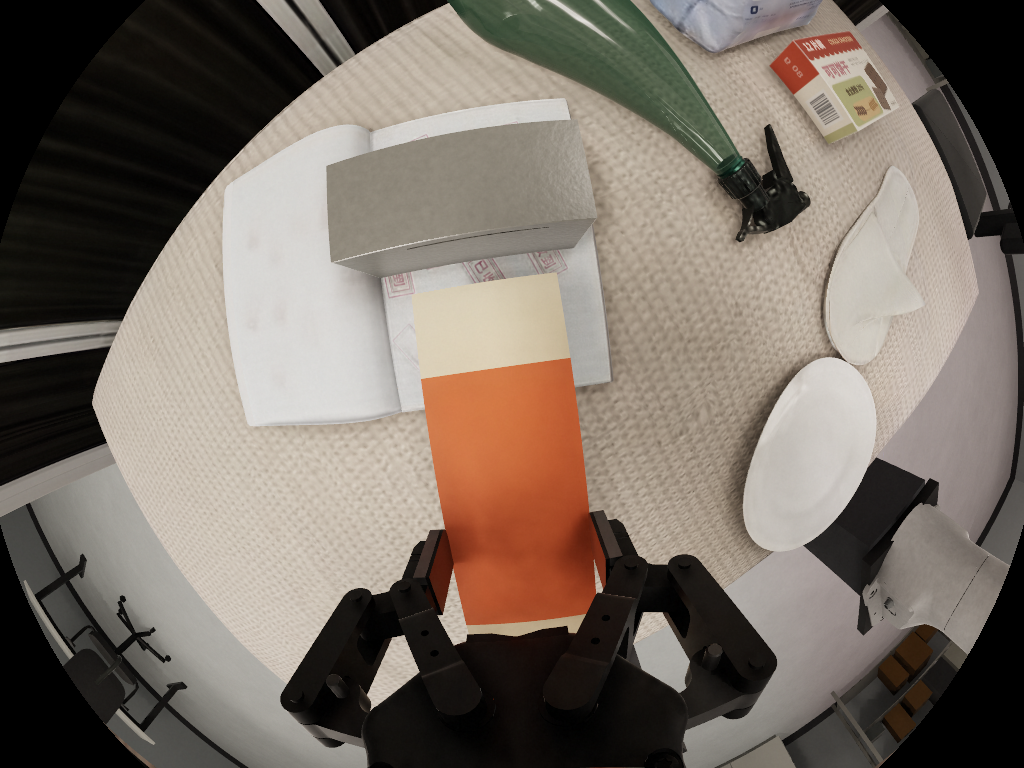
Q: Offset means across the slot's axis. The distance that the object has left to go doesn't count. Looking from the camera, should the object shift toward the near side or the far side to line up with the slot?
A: Far side

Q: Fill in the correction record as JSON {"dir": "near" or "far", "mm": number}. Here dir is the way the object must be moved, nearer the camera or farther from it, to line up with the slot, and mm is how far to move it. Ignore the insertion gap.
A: {"dir": "far", "mm": 5}

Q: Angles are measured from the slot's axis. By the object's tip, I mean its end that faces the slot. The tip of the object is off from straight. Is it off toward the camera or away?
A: away
